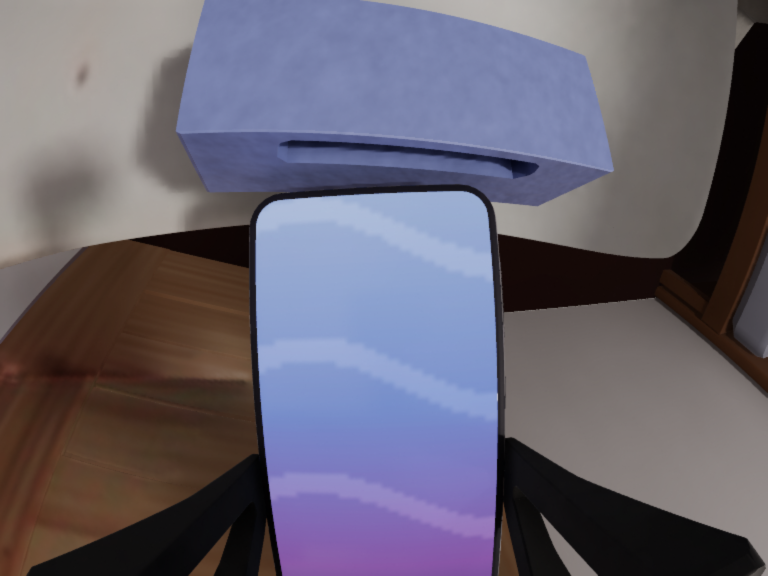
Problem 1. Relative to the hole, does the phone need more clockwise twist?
Yes.
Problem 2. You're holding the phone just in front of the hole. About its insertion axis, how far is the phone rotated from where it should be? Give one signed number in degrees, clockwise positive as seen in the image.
-15°
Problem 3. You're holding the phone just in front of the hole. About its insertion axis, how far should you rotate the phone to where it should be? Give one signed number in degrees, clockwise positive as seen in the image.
+15°
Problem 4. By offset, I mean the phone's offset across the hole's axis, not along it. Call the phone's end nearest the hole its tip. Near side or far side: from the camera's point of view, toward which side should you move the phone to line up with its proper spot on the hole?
Near side
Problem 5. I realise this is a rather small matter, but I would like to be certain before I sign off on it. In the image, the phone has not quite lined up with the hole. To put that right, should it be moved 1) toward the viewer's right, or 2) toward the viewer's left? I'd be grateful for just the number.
1
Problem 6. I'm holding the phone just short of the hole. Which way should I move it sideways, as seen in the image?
Right.
